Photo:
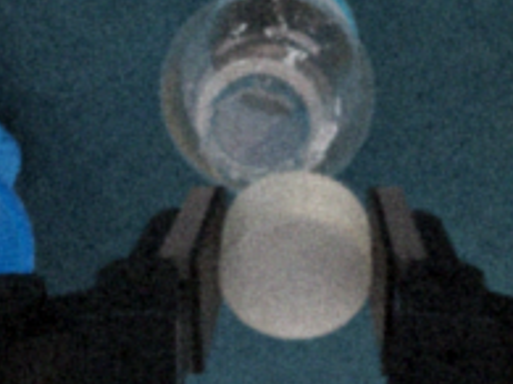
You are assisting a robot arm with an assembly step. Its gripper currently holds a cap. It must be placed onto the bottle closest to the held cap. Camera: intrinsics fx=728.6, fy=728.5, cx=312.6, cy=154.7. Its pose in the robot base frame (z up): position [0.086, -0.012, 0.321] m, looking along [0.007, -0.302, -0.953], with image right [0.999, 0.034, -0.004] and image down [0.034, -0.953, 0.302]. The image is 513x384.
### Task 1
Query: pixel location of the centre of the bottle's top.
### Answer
[254, 141]
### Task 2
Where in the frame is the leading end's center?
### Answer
[296, 235]
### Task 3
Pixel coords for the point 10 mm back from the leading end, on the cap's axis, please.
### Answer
[295, 261]
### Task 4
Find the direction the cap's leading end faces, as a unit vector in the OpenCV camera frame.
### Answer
[0.00, -0.42, 0.91]
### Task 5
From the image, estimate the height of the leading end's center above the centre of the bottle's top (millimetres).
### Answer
14.8 mm
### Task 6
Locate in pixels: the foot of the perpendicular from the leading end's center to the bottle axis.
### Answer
[248, 162]
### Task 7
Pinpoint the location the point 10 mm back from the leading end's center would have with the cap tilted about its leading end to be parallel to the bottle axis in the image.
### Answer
[295, 255]
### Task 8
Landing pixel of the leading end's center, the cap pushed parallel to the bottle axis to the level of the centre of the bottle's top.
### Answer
[298, 209]
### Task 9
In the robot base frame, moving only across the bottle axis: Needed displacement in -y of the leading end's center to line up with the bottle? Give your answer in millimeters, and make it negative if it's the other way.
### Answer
-15.8
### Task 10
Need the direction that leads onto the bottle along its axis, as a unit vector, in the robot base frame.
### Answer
[0.00, 0.00, -1.00]
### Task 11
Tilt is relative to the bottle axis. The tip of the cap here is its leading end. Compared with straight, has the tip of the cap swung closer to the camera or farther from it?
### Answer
closer
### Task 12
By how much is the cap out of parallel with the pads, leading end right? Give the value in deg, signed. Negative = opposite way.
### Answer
0.1
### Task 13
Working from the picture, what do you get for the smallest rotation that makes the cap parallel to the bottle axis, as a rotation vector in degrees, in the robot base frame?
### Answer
[-8, 0, 0]
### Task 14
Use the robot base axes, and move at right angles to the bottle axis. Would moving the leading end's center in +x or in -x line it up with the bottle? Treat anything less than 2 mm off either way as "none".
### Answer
-x
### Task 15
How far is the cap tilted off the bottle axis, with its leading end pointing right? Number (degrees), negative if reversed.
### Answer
-1.2
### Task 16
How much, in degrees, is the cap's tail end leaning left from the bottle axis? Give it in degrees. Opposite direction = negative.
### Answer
-1.2
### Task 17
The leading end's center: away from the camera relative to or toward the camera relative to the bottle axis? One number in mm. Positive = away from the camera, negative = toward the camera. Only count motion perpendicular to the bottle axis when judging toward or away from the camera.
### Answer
14.4
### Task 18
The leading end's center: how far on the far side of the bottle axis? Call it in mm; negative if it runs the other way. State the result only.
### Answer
14.4
